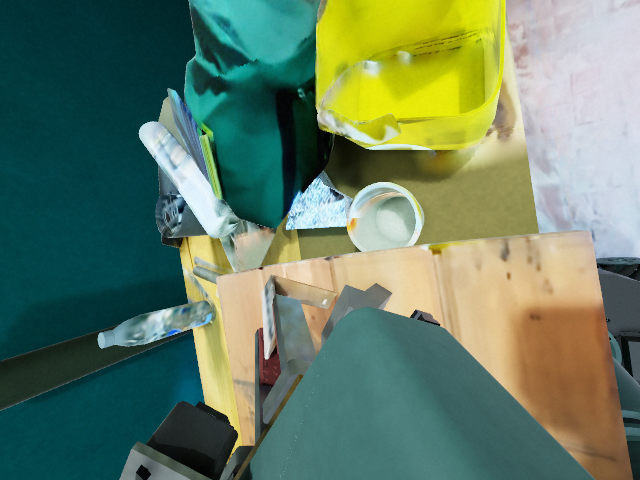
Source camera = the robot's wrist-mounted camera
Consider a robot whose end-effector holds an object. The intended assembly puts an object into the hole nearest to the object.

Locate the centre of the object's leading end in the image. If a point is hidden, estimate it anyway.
(332, 301)
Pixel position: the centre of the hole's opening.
(340, 314)
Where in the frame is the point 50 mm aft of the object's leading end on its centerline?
(281, 286)
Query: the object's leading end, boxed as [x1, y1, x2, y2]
[326, 292, 337, 309]
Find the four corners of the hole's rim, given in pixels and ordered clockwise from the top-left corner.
(344, 304), (345, 307), (335, 325), (335, 322)
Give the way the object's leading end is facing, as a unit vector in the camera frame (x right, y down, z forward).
[0.85, 0.33, 0.40]
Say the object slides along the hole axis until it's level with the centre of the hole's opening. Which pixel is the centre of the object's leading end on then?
(341, 304)
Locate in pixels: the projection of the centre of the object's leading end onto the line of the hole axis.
(330, 311)
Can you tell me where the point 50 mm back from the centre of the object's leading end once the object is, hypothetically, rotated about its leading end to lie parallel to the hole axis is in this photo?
(279, 282)
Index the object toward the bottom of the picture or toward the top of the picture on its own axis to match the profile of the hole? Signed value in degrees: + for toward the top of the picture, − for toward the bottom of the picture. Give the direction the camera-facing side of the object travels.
0
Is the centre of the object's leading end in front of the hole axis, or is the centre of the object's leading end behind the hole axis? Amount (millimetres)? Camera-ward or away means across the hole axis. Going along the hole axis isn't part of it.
Hard to tell from this view: somewhere between 0.0 mm and 13.0 mm behind. A closer look or another angle would help.
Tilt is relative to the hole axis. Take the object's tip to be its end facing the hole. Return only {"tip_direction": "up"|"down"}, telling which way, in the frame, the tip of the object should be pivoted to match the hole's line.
{"tip_direction": "down"}
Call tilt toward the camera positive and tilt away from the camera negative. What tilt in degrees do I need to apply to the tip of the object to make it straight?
+17°
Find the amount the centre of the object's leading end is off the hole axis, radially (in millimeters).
10.1 mm
